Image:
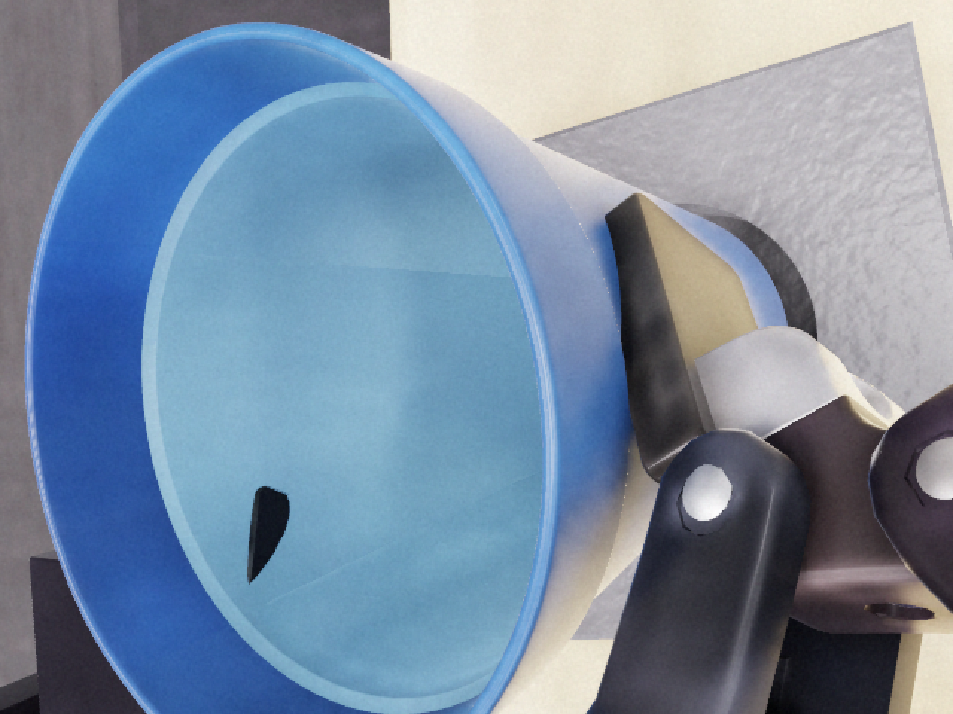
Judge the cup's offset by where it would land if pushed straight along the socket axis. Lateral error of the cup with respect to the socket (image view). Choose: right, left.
Right
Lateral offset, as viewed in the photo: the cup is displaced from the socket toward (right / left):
Right
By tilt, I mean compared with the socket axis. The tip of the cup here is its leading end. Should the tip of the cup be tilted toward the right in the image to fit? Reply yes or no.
no
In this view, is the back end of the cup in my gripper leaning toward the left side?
Yes
